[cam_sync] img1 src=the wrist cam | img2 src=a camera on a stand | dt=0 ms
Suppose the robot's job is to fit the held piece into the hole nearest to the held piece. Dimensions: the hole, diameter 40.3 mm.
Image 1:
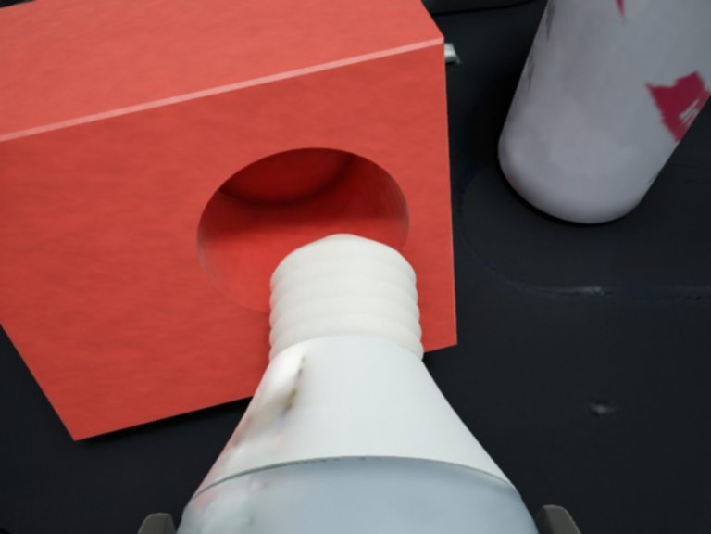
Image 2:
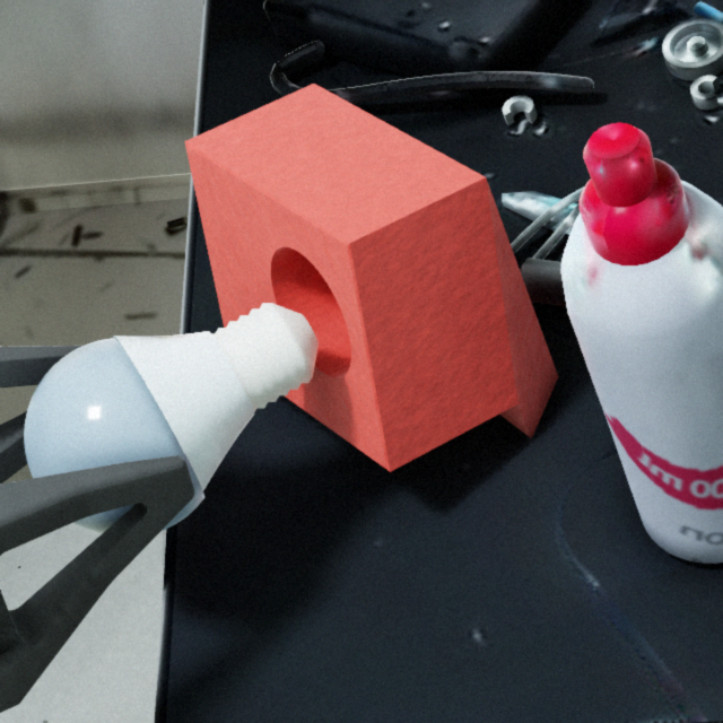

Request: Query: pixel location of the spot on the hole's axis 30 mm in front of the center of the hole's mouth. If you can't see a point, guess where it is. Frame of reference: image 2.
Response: (222, 356)
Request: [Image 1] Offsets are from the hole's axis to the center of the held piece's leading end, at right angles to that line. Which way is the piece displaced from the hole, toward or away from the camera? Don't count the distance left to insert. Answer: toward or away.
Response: away
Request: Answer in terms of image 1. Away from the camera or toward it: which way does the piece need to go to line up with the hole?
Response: toward
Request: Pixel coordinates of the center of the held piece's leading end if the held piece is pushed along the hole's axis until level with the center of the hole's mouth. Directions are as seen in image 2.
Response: (322, 323)
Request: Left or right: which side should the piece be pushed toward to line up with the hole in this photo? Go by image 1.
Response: left
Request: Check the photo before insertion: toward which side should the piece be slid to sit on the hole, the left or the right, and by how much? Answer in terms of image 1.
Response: The left, 5.9 mm
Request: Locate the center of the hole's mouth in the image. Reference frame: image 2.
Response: (310, 312)
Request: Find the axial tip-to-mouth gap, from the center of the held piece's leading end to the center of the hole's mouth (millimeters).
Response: 4.4 mm
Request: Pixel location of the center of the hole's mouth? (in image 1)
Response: (305, 238)
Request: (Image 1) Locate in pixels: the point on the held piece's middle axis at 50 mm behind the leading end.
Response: (353, 523)
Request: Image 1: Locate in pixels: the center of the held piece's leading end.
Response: (341, 249)
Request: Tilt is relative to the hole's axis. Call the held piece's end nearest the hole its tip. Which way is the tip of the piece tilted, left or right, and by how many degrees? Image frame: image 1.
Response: Right, 12 degrees
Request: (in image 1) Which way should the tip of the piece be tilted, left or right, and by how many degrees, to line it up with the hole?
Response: Left, 12 degrees
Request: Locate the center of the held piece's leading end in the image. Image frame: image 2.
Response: (309, 329)
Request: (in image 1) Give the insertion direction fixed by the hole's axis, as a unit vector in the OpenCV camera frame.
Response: [-0.22, -0.67, 0.71]
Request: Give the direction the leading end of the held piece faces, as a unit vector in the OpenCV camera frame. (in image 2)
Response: [0.86, -0.49, 0.14]
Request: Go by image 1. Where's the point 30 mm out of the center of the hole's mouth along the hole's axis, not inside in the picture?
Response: (337, 359)
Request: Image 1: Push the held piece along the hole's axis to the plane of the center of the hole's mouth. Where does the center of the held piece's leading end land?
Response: (336, 234)
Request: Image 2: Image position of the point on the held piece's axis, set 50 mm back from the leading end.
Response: (155, 416)
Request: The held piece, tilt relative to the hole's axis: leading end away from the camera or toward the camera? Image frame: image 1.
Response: Toward
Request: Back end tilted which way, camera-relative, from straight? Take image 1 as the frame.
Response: Away from the camera.
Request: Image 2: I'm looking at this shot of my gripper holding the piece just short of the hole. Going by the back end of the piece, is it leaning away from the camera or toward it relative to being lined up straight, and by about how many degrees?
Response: Away from the camera, 16°
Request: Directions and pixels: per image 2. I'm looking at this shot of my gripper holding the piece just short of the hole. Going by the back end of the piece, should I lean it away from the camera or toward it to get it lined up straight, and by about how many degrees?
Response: Toward the camera, 16°
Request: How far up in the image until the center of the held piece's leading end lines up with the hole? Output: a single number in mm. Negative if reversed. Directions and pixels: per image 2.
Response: 4.1
